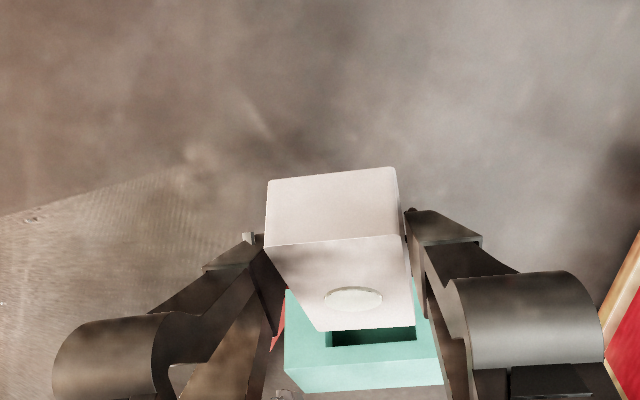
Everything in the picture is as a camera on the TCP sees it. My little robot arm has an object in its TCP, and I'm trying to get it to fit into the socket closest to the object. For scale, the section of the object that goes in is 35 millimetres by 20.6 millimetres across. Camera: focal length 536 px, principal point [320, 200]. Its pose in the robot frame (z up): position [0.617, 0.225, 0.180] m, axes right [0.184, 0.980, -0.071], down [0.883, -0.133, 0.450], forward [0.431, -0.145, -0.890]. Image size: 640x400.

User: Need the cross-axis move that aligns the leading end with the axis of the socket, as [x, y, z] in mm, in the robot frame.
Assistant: [-1.0, -1.1, -1.7]

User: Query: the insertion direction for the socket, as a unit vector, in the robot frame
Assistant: [0.86, 0.00, -0.51]

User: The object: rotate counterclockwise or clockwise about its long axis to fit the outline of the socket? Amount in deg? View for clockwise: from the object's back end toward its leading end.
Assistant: counterclockwise, 1.4 degrees

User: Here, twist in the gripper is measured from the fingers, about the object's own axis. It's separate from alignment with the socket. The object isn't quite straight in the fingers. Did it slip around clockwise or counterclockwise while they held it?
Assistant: It slipped around clockwise, 2.2 degrees.

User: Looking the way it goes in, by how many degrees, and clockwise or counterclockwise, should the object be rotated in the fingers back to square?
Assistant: It should be rotated 2.2° counterclockwise back to square.

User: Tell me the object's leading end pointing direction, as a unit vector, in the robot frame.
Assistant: [0.85, 0.01, -0.52]

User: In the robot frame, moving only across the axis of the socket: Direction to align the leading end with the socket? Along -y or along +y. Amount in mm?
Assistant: -y, 1.1 mm

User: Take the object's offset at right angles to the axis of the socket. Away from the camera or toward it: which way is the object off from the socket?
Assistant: toward

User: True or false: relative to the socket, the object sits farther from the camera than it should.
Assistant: False

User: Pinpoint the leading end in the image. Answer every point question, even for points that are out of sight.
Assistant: [365, 301]

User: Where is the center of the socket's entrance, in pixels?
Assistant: [368, 317]

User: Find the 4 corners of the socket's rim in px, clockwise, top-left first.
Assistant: [324, 296], [410, 288], [417, 340], [325, 347]

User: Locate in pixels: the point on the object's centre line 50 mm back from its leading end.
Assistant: [341, 237]

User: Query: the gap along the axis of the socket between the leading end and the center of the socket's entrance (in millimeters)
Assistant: 22.1 mm

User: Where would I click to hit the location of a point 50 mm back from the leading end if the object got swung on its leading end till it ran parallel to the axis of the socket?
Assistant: [343, 236]

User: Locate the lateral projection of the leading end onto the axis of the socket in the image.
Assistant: [361, 296]

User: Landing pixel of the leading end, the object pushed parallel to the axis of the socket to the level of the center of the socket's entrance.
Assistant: [371, 322]

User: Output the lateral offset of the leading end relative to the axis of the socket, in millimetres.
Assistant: 2.2 mm
